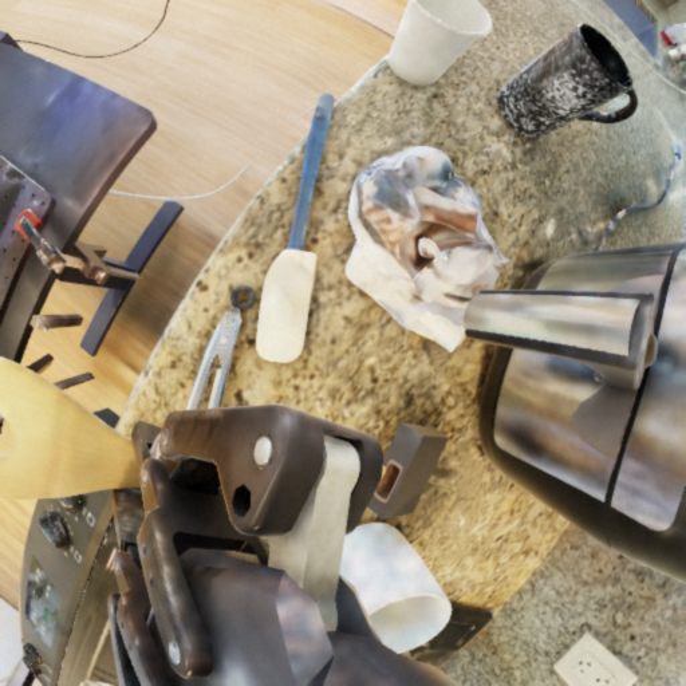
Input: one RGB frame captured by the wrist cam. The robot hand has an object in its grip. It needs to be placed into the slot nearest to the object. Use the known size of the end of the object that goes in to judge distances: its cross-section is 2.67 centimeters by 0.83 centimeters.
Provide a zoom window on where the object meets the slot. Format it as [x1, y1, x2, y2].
[310, 430, 450, 570]
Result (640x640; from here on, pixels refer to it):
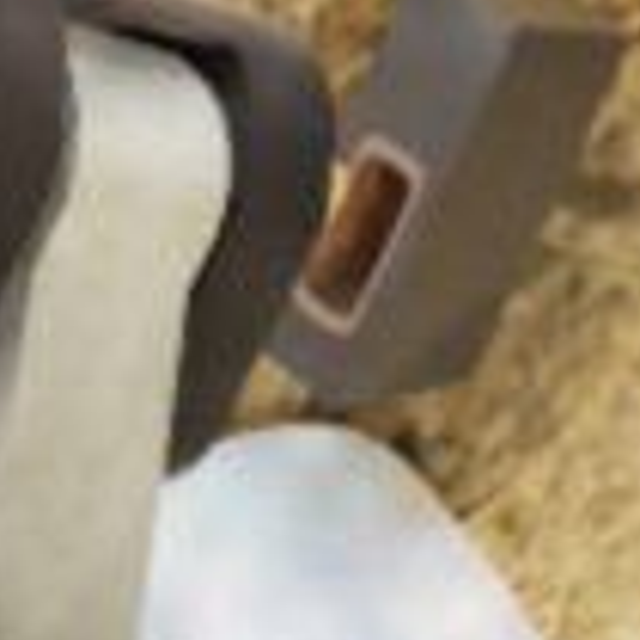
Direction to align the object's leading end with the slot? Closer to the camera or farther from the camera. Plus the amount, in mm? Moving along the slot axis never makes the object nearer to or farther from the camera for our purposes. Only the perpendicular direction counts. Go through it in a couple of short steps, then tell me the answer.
Leading end at (312, 222), slot at (356, 236)
Gap along the axis ≈ 17.2 mm
Pushed straight in, it lands at (367, 218)
Its miss has a component of 11.8 px closer to the camera
Scale that way ≈ 4.25 px/mm
Offset = 11.8 / 4.25 = 2.8 mm
Answer: 2.8 mm farther
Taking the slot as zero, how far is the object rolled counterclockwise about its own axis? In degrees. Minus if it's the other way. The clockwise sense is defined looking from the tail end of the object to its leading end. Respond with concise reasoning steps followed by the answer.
Across its leading end, its midline runs from (284, 276) to (340, 167)
Matched to the slot, that would run from (284, 276) to (340, 167)
So it's rolled about 0°
Answer: 0
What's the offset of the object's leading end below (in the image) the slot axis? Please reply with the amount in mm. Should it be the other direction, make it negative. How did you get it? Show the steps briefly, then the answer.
Leading end at (312, 222), slot at (356, 236)
Gap along the axis ≈ 17.2 mm
Pushed straight in, it lands at (367, 218)
Its miss has a component of 16.8 px up in the image
Scale that way ≈ 5.16 px/mm
Offset = 16.8 / 5.16 = 3.3 mm
Answer: -3.3
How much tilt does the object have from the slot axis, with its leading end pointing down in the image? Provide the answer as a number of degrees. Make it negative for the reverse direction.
+1
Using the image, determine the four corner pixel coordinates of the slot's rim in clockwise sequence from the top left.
(364, 147), (416, 181), (348, 324), (299, 287)
